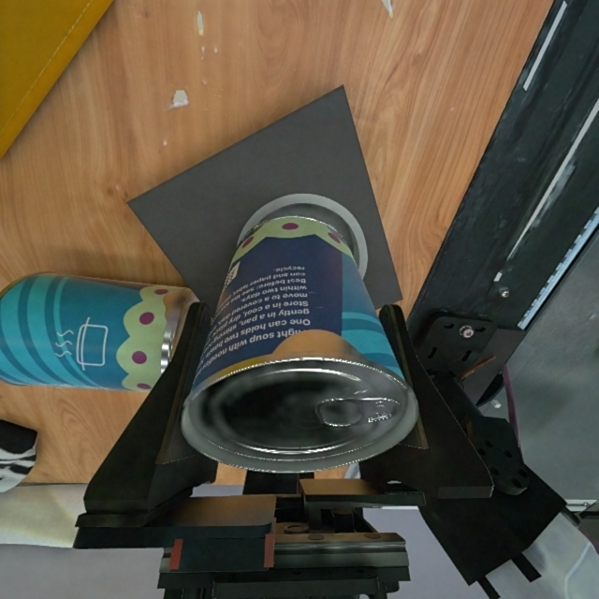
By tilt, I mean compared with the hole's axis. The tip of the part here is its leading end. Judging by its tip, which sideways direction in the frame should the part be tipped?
Left
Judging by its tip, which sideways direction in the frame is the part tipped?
Right
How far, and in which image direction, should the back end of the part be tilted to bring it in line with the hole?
2° to the right
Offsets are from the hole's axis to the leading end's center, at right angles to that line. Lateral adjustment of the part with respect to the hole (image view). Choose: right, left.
Right
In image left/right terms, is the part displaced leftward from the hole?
Yes
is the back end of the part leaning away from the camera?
yes
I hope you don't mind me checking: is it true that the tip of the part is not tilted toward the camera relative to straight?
No
